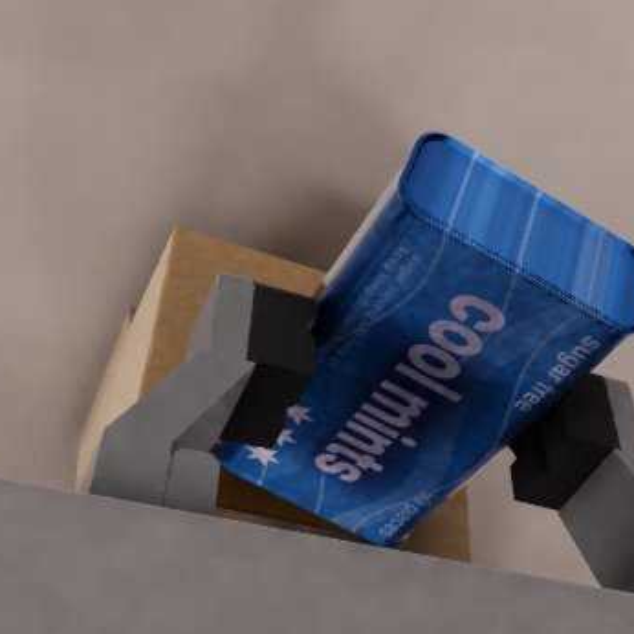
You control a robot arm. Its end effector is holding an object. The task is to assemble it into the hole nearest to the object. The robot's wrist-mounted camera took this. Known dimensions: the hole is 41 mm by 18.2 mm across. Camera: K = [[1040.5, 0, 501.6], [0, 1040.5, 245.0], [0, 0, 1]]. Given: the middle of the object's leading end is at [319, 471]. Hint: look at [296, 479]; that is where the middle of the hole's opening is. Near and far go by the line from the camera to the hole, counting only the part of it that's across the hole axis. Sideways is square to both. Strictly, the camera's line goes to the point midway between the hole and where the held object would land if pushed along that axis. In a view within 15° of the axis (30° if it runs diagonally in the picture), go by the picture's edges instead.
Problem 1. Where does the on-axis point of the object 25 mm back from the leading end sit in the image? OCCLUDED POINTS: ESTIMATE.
[375, 409]

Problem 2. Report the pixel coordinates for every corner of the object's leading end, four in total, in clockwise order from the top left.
[241, 387], [423, 481], [399, 557], [204, 461]

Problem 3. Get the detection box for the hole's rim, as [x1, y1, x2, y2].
[180, 414, 396, 544]

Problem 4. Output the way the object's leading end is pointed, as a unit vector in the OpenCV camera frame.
[-0.50, 0.57, 0.65]

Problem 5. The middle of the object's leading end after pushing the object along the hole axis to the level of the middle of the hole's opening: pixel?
[315, 478]

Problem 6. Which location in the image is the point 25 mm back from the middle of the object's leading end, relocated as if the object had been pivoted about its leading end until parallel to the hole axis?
[374, 395]

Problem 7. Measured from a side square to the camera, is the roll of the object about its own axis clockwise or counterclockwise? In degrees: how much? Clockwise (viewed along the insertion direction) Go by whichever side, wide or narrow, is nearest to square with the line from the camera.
Counterclockwise, 17.2°

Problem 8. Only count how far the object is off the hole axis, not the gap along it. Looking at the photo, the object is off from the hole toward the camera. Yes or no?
No

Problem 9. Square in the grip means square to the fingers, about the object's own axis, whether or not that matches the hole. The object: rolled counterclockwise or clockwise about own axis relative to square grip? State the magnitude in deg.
Clockwise, 15.4°

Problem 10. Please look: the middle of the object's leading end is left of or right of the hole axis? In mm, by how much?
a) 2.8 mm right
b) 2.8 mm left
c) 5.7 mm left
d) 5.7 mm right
a

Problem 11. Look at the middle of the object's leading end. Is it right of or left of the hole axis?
Right

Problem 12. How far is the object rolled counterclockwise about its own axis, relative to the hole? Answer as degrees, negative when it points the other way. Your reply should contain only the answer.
-14.9

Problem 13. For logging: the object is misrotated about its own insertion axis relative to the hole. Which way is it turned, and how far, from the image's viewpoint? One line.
clockwise 14.9 degrees

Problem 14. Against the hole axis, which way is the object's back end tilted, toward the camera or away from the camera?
Toward

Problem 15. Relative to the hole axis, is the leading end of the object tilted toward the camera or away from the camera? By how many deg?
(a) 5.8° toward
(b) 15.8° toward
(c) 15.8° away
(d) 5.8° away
d
